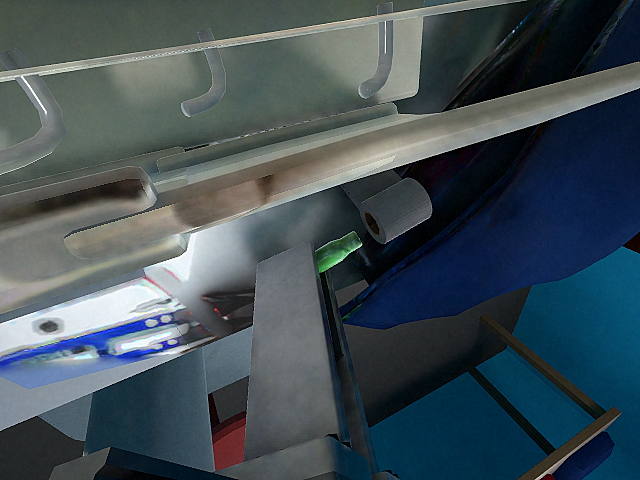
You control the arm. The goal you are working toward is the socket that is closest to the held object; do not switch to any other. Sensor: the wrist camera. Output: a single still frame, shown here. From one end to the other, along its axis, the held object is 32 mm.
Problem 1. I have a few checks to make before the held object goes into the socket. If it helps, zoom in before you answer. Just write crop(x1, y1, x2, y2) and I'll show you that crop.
crop(280, 170, 390, 280)
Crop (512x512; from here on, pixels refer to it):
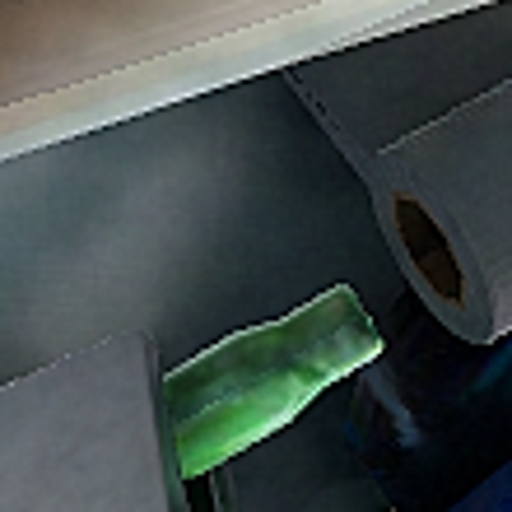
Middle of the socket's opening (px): x=428, y=249
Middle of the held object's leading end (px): x=366, y=315
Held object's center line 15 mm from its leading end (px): x=243, y=388
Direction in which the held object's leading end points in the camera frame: [0.85, -0.52, -0.13]
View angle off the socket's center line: 71°
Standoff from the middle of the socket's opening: 6.4 mm
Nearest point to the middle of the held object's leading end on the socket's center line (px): x=373, y=280
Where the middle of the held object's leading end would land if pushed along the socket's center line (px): x=417, y=285

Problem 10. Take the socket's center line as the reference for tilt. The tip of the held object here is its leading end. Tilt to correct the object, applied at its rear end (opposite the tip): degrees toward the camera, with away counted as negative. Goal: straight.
16°

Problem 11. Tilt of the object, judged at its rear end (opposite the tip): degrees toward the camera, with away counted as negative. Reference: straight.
-16°

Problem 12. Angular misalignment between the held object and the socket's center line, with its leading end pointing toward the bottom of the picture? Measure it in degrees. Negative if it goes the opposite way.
-1

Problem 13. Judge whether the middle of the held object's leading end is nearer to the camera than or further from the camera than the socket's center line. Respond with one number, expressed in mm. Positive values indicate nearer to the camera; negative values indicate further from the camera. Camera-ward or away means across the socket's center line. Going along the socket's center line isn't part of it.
-8.8

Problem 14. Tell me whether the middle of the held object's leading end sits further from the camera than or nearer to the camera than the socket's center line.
Further
